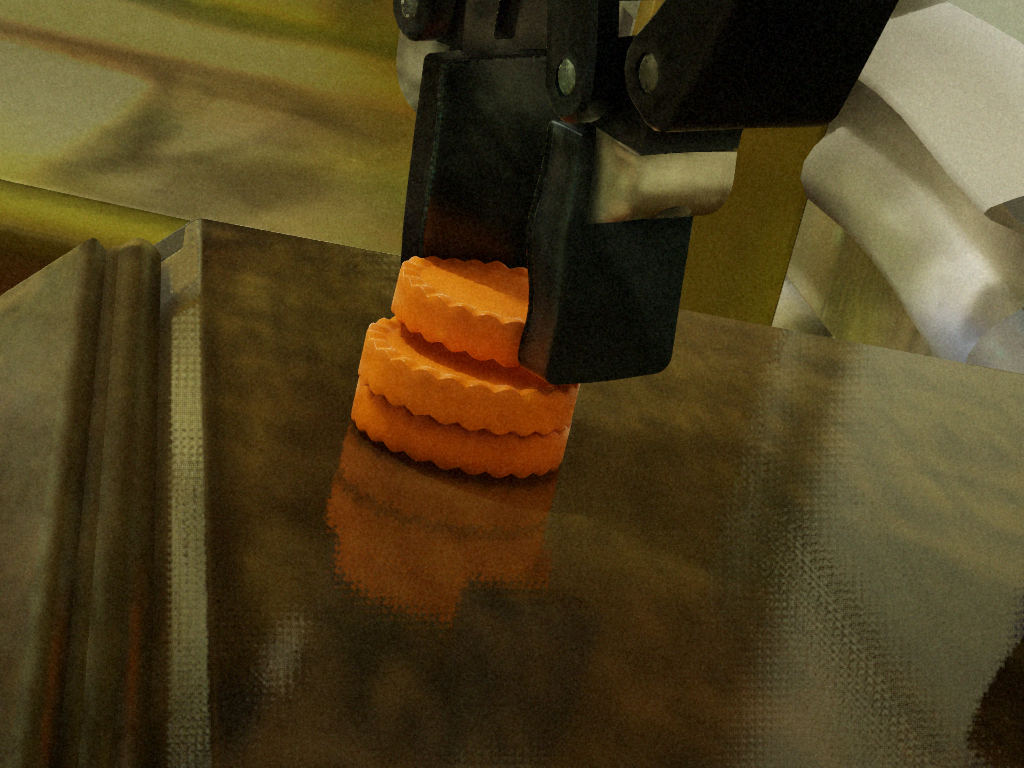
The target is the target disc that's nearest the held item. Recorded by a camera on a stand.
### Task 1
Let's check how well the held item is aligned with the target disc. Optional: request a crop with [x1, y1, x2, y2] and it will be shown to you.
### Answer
[260, 70, 700, 510]
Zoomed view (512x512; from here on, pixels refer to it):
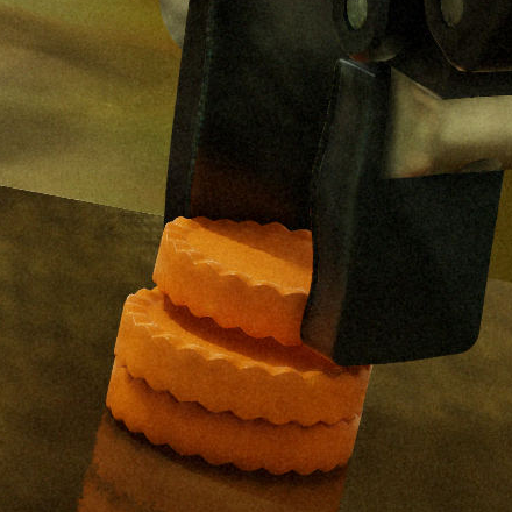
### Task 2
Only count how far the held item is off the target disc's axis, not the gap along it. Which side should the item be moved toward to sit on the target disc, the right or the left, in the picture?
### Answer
left
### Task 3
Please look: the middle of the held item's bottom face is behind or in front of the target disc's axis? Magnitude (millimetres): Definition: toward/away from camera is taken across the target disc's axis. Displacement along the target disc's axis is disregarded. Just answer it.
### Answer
Behind, 5.9 mm
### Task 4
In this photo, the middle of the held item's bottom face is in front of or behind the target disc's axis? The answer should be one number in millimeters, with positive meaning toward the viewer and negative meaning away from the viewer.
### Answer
-5.9
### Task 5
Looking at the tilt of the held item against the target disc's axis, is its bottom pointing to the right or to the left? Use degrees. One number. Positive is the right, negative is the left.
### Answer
-1
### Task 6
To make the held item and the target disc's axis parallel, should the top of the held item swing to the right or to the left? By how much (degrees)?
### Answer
Left, 1 degree
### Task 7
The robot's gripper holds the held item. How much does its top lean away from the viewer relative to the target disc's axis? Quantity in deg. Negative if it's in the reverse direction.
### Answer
0
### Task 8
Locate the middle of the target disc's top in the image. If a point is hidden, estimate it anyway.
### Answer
(250, 327)
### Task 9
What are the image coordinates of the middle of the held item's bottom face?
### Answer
(274, 307)
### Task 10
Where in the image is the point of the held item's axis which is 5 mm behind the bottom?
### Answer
(284, 270)
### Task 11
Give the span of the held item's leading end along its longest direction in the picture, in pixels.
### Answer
251 px
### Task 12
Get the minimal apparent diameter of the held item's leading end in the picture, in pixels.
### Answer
67 px
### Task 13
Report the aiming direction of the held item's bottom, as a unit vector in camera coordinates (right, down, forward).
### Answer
[-0.24, 0.93, 0.28]
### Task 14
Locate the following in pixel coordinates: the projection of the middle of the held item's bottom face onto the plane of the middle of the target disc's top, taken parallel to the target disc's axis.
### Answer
(272, 319)
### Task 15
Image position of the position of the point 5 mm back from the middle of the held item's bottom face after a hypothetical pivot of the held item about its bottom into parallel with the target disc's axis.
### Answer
(283, 270)
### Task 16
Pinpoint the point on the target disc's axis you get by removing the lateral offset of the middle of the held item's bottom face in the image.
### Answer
(253, 315)
